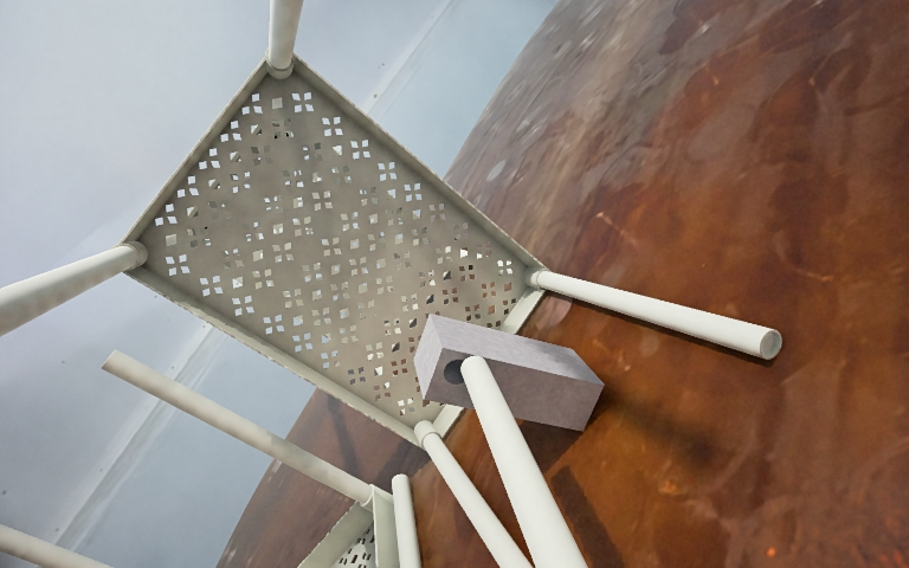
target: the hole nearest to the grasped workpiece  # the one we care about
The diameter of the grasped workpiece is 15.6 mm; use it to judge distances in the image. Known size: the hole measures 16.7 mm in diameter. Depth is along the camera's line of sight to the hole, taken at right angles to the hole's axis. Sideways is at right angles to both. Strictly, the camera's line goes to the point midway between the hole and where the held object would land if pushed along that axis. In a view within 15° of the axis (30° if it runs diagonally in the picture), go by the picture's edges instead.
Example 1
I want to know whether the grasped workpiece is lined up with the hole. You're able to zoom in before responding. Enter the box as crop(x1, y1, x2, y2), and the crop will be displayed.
crop(430, 310, 550, 430)
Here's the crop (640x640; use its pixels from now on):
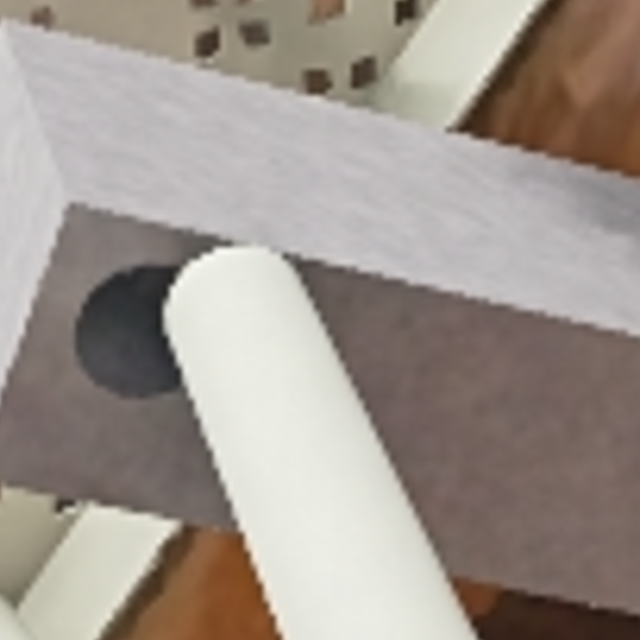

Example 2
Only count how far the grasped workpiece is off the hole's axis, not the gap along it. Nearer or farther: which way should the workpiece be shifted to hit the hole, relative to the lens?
Farther

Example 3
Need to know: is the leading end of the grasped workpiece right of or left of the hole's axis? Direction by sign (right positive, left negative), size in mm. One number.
9.8

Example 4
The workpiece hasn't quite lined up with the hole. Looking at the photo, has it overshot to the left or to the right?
It has overshot to the right.
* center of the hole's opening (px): (147, 331)
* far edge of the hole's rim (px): (173, 391)
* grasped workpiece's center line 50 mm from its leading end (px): (346, 566)
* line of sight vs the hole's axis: 31°
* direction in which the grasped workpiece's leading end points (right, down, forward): [-0.17, -0.32, 0.93]
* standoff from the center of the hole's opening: 6.7 mm
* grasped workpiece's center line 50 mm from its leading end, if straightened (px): (355, 570)
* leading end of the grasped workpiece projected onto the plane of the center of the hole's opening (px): (221, 280)
